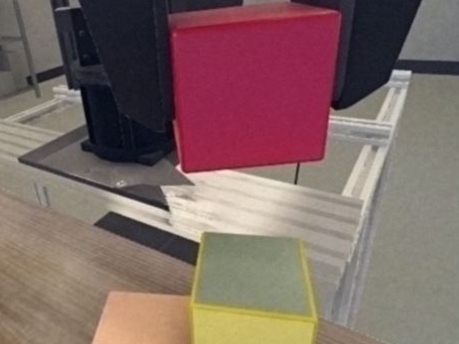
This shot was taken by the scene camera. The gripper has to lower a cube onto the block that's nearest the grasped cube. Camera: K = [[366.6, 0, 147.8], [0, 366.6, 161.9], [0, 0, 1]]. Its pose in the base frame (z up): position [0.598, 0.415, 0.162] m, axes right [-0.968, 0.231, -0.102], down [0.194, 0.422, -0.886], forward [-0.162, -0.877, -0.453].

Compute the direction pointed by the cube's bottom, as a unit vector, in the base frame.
[-0.01, 0.00, -1.00]
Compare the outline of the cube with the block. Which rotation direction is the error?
Counterclockwise
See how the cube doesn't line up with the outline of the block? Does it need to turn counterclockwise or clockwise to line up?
clockwise
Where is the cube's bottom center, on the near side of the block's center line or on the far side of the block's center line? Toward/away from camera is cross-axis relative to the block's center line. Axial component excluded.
far side
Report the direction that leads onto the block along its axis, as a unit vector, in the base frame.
[0.00, 0.00, -1.00]
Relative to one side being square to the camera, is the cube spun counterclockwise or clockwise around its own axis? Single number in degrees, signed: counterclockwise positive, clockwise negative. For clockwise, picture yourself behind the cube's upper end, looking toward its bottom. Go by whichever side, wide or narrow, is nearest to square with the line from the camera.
13
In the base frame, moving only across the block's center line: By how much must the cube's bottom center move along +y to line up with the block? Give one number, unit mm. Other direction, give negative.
9.2
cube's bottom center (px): (238, 141)
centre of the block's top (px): (250, 267)
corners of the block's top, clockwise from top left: (201, 229), (302, 236), (319, 321), (187, 306)
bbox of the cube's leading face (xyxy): [173, 115, 325, 175]
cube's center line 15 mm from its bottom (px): (238, 82)
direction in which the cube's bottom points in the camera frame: [0.11, 0.88, 0.45]
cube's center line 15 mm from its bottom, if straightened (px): (238, 82)
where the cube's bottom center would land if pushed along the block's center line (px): (237, 246)
